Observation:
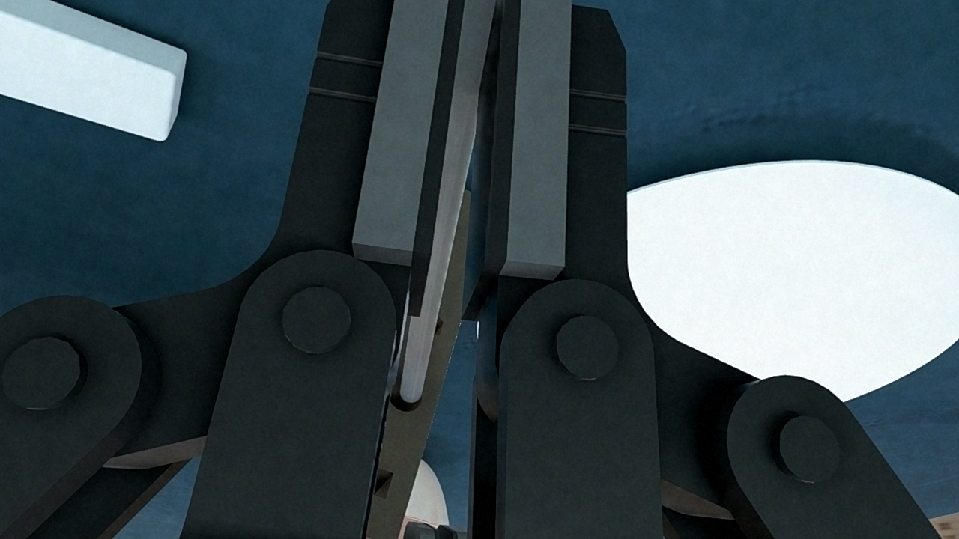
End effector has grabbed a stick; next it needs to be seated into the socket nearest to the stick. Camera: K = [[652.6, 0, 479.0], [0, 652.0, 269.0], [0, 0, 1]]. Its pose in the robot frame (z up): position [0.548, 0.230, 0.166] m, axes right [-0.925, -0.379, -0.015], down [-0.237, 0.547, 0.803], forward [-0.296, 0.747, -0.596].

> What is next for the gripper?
Tilt the stick's back end 13.4 degrees right and 3.8 degrees up in the image, pivoting on its leading end. Then slide it straight in.
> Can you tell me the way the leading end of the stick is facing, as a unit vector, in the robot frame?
[-0.23, 0.97, -0.07]
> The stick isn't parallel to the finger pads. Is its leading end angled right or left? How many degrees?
left, 0.4 degrees
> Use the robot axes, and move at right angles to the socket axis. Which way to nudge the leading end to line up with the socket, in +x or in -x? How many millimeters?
+x, 0.9 mm
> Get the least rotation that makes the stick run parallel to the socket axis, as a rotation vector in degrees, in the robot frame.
[4, 0, -13]
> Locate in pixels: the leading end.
[410, 393]
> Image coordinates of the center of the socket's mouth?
[405, 395]
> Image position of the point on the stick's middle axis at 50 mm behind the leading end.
[426, 305]
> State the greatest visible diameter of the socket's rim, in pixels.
35 px
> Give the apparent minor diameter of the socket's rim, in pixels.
31 px
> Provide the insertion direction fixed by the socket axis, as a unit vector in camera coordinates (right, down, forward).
[-0.38, 0.55, 0.75]
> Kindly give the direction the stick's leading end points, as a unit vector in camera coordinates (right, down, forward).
[-0.15, 0.53, 0.83]
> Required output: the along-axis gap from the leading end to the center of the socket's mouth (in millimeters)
2.4 mm
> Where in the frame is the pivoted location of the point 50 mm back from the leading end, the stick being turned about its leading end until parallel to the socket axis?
[479, 300]
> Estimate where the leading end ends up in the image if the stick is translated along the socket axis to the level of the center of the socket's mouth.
[408, 396]
